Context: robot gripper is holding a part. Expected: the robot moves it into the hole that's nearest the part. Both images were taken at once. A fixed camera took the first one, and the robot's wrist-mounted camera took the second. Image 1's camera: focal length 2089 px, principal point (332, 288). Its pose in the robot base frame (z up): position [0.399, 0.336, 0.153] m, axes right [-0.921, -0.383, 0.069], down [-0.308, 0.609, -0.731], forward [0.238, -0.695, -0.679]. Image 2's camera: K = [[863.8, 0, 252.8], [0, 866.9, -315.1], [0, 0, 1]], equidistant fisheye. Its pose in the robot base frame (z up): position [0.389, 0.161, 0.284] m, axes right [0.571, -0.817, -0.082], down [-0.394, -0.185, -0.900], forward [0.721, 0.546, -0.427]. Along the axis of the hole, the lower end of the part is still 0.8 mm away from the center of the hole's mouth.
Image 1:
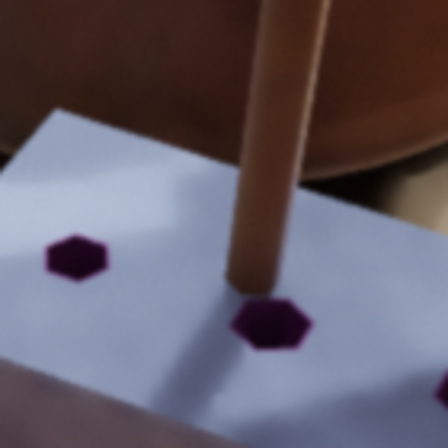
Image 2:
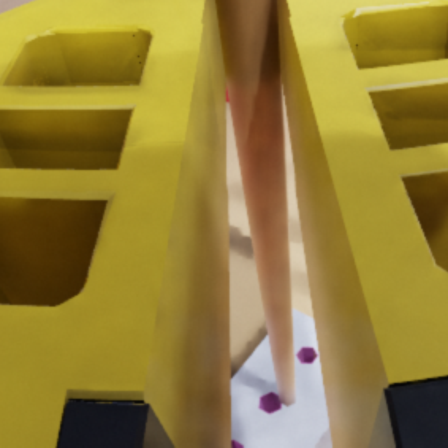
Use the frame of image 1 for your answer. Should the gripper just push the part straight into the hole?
No. Tilt the part's rear end 4° left and 3° to the near side, pivoting on its bottom. Move the part 1.9 mm right and 4.5 mm to the near side. Then guide it straight in.
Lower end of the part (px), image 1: (252, 279)
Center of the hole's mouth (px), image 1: (272, 324)
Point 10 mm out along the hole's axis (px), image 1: (278, 234)
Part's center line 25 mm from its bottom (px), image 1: (290, 33)
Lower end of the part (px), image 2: (287, 399)
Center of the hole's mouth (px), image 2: (270, 402)
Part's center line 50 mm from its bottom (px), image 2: (283, 354)
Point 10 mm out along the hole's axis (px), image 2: (268, 392)
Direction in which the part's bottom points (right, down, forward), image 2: [0.05, 0.86, 0.50]
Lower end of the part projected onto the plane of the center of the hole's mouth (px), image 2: (288, 399)
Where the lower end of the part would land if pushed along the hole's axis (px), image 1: (252, 286)
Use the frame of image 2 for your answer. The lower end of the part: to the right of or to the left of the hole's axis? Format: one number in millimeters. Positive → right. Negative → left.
4.9
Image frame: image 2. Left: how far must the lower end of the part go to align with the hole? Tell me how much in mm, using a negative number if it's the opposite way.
4.9
